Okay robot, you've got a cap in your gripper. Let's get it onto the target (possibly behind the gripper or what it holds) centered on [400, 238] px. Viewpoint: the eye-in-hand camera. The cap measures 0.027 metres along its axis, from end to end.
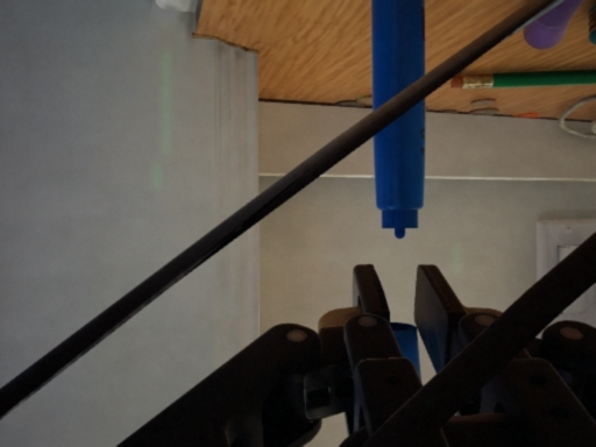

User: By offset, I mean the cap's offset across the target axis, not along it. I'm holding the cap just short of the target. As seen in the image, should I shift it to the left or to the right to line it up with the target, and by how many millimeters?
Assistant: To the right, 2 mm
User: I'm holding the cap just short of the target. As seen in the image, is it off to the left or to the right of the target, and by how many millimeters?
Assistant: To the left, 2 mm
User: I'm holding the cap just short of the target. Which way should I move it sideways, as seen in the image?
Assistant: Right.
